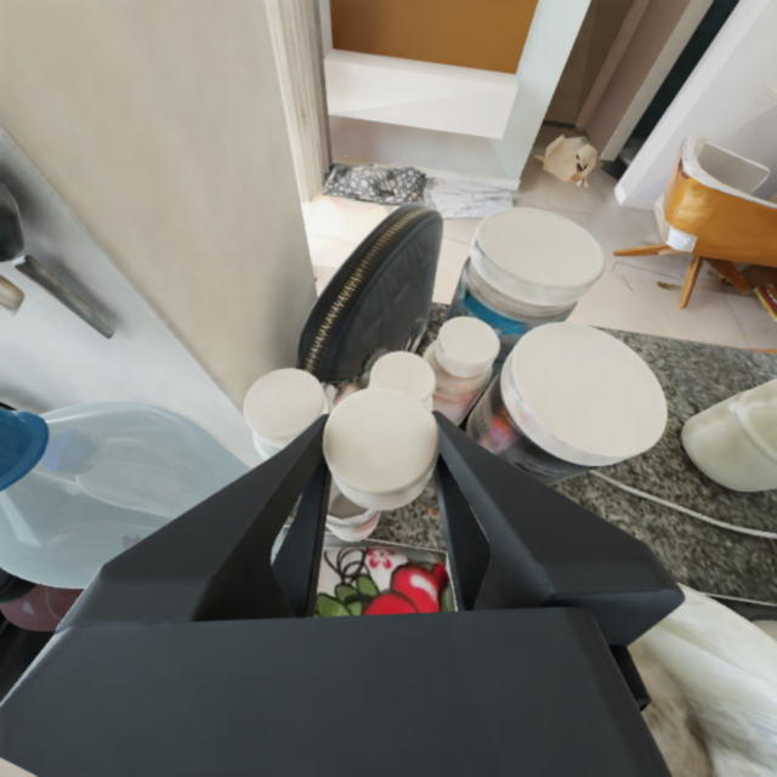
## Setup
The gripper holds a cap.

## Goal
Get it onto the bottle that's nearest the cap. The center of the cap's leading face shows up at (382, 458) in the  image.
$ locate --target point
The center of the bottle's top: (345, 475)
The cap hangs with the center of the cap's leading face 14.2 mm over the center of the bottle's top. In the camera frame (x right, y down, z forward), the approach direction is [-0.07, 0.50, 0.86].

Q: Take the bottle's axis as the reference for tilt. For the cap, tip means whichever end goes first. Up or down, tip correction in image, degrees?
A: Up 4°
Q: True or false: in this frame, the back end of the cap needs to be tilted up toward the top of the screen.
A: False
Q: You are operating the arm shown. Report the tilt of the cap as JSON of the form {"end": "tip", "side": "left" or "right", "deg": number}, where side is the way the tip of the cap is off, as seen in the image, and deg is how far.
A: {"end": "tip", "side": "right", "deg": 4}
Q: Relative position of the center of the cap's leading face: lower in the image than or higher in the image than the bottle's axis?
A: higher
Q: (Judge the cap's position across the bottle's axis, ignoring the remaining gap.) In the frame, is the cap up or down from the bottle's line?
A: It's up from the line in the frame.
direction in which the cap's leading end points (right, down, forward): [0.00, 0.56, 0.83]
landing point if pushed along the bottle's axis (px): (380, 467)
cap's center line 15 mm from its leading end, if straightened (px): (384, 445)
